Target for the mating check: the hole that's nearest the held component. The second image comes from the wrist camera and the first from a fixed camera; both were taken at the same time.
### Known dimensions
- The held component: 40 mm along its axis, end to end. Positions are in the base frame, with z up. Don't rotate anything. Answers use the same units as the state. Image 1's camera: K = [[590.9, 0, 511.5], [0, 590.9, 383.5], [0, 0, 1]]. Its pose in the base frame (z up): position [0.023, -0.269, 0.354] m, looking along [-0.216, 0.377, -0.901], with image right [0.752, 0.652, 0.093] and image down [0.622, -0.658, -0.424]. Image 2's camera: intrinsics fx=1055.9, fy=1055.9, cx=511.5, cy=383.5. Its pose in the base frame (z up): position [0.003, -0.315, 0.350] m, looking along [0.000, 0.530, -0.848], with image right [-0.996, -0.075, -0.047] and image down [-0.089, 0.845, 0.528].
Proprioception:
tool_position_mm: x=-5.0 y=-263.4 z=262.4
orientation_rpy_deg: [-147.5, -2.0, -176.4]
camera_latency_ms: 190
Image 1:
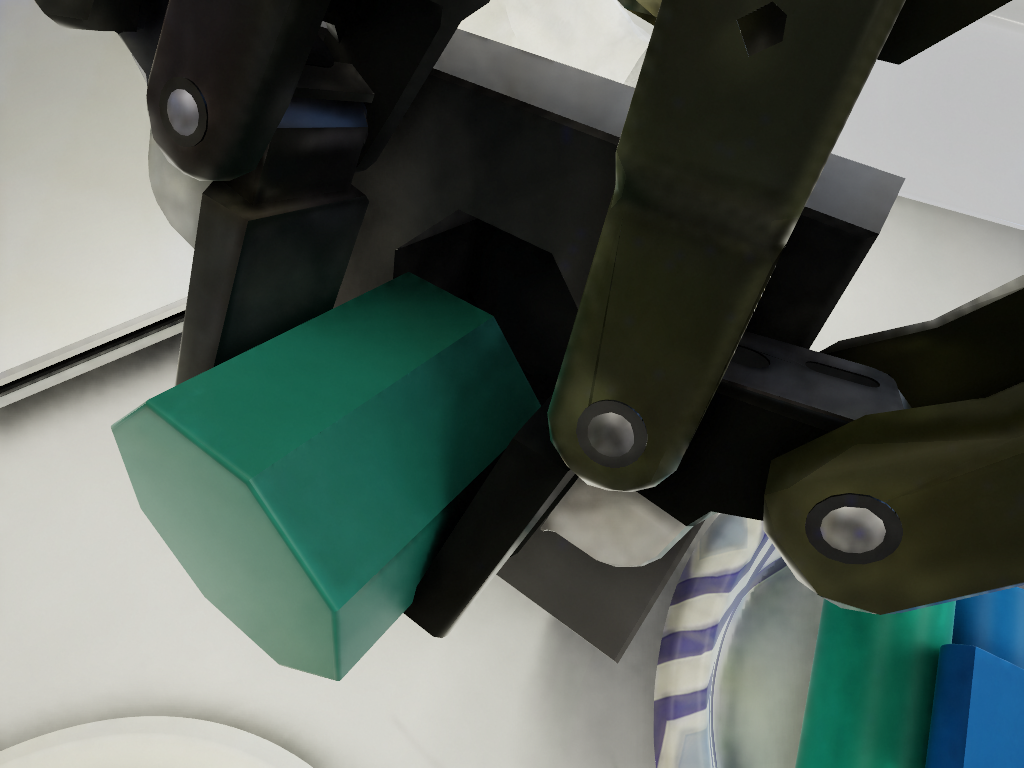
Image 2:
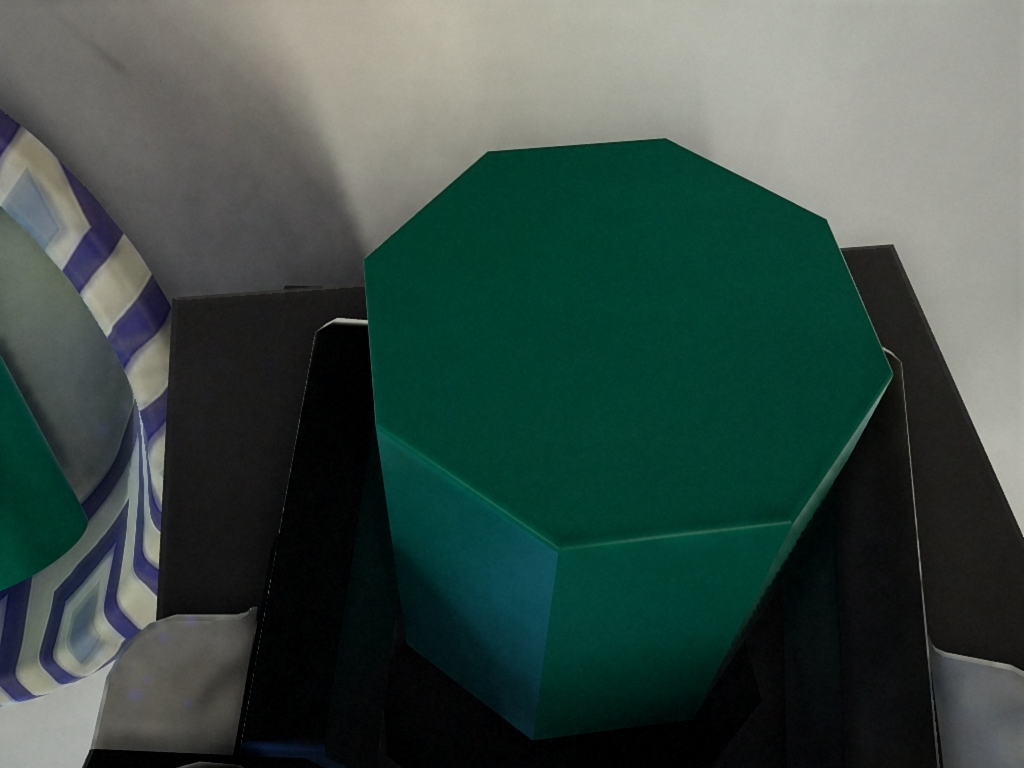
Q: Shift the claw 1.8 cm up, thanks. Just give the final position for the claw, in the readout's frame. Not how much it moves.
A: x=-5.0 y=-263.4 z=280.4
